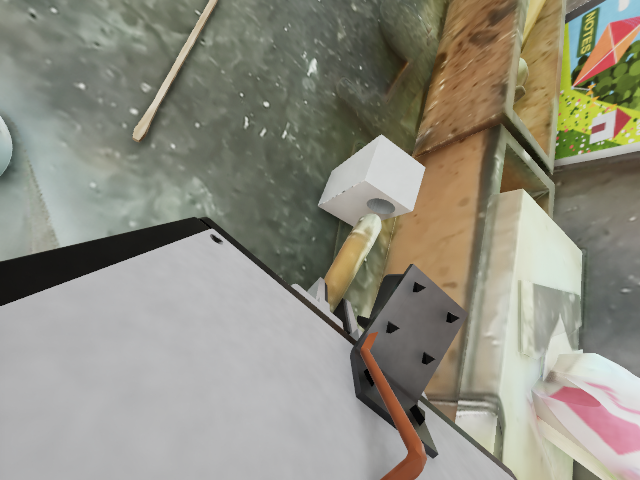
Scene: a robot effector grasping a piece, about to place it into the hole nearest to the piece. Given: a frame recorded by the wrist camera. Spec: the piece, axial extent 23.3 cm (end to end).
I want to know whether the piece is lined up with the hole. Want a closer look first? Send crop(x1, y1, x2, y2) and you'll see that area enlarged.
crop(310, 170, 470, 330)
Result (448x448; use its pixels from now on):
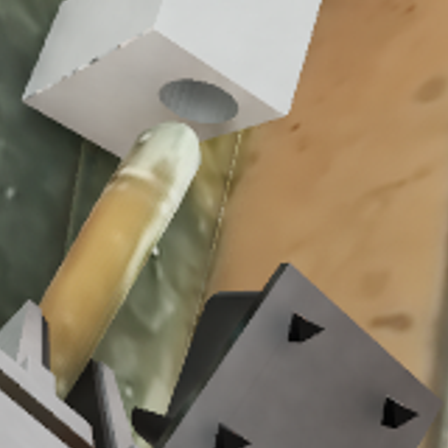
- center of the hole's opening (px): (197, 102)
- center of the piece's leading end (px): (178, 132)
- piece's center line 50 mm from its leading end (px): (92, 284)
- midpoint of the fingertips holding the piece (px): (53, 355)
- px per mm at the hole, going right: 3.6
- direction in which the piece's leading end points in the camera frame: [0.50, -0.81, 0.30]
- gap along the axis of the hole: 12 mm
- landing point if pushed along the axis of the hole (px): (190, 96)
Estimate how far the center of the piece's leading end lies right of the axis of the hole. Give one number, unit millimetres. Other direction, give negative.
-2
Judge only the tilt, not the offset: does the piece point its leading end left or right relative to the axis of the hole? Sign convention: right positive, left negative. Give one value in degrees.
10
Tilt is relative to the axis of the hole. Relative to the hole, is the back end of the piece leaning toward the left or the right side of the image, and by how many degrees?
Toward the left side, 10 degrees
